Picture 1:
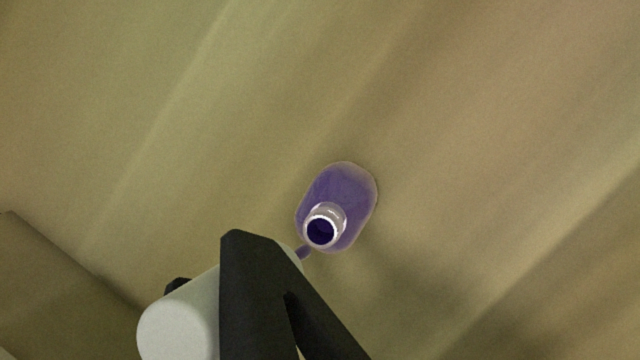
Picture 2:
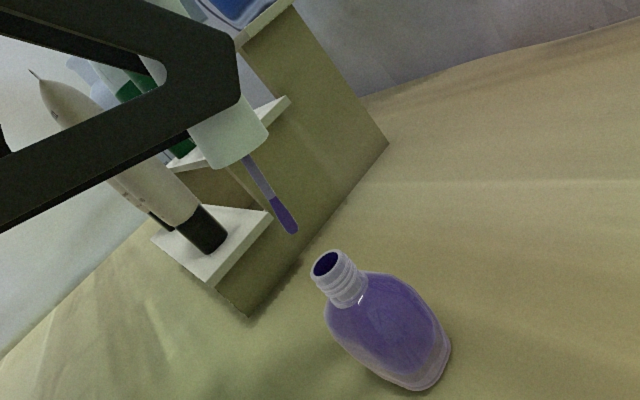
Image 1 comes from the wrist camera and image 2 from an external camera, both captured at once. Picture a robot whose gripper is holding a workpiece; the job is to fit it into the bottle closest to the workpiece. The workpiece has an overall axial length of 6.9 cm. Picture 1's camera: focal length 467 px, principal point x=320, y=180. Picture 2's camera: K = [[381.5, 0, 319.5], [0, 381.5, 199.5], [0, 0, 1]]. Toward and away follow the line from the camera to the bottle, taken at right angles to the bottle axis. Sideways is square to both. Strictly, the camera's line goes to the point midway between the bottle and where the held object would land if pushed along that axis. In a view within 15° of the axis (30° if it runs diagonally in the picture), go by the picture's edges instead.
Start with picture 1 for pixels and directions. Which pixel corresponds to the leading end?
x=306, y=249

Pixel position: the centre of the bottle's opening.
x=320, y=231

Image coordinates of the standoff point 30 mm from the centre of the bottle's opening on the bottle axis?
x=297, y=266

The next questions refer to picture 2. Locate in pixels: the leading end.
x=294, y=231

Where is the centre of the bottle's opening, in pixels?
x=325, y=263

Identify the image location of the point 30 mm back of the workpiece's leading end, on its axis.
x=235, y=143

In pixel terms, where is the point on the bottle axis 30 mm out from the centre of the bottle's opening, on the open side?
x=258, y=192

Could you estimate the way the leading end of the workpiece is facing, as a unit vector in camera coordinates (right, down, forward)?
[0.48, 0.79, 0.38]

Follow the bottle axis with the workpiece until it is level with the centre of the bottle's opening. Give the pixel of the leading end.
x=322, y=261

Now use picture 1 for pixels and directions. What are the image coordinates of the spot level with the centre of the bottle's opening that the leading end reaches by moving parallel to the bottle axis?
x=316, y=234

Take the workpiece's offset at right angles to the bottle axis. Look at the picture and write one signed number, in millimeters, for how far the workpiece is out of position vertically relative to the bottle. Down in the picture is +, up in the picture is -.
+1.2 mm

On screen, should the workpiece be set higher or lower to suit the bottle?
higher

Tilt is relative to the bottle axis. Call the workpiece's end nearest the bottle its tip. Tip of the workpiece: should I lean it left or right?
Left.

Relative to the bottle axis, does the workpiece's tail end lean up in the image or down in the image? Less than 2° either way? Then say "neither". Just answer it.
up

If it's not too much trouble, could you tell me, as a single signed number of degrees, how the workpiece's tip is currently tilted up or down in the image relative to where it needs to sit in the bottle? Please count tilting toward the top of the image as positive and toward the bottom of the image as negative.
-7°

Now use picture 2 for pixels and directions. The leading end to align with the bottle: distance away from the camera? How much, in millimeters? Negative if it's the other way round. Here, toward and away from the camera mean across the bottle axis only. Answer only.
-1.8
